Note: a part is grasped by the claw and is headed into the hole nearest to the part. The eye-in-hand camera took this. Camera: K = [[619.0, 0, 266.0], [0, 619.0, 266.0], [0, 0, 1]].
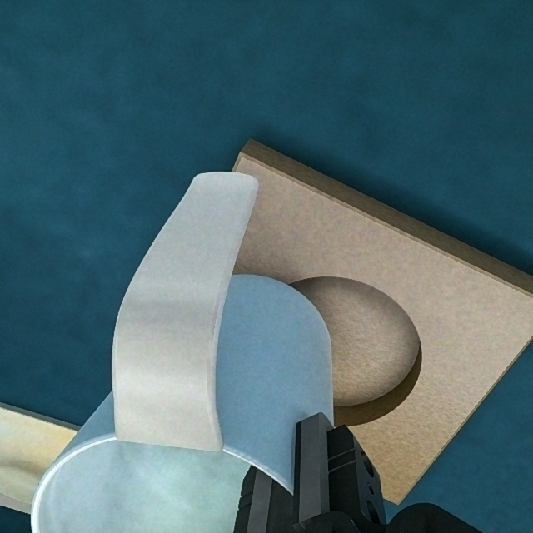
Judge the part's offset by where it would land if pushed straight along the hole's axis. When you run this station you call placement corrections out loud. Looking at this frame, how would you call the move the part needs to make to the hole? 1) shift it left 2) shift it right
2
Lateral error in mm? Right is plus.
-31.4 mm
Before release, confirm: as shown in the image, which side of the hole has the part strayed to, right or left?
Left
